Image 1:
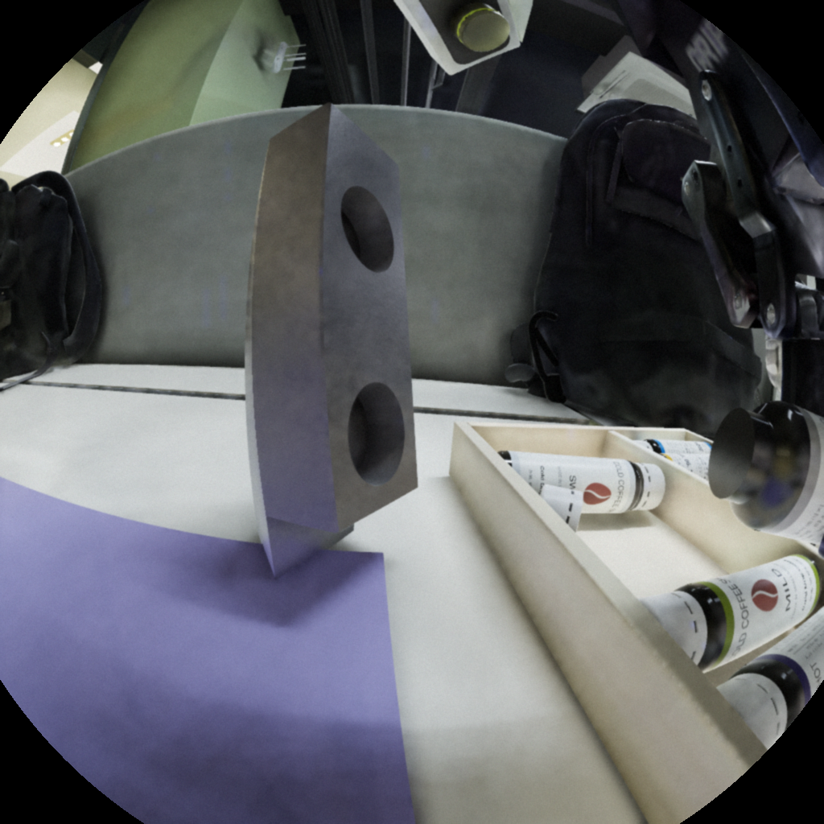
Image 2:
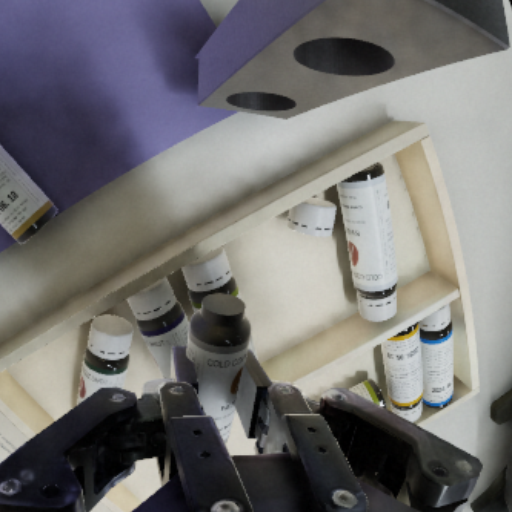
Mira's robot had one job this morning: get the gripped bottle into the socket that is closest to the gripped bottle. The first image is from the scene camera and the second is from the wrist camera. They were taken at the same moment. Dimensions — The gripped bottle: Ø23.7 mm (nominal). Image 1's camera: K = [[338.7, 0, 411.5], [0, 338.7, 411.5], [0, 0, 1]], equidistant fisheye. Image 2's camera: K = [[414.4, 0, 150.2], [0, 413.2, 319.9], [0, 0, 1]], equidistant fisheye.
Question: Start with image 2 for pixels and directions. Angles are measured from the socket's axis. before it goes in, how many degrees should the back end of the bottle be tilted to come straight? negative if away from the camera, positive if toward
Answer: +16.4°
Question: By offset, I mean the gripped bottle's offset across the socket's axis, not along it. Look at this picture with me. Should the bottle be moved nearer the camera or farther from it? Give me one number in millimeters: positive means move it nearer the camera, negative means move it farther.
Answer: +1 mm
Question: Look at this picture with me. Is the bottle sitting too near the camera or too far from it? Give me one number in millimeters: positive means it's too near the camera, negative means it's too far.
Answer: -1 mm
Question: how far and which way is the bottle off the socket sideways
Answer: 9 mm left
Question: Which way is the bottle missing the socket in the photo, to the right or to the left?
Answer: It's missing it to the left.
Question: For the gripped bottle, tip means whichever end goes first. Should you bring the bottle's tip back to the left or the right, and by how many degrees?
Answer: The left, 2.7°
